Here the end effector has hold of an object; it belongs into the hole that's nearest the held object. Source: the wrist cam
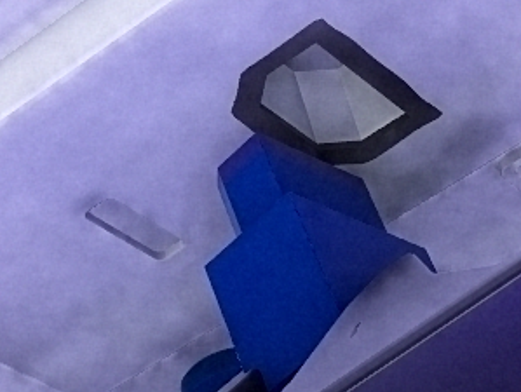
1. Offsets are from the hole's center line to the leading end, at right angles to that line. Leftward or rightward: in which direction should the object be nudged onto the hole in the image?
Rightward
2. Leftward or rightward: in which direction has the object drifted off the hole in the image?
Leftward
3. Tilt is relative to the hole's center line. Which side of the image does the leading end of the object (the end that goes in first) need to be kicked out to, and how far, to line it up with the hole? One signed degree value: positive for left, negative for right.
-5°
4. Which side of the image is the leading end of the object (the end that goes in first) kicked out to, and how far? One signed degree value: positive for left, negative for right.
5°
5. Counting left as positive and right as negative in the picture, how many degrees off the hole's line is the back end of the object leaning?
-5°
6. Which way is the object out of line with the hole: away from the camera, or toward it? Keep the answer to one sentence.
It is out of line toward the camera.
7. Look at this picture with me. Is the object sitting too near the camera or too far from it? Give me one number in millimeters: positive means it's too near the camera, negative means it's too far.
+2 mm
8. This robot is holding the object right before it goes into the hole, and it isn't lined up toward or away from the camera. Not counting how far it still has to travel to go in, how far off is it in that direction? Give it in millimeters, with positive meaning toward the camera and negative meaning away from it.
+2 mm
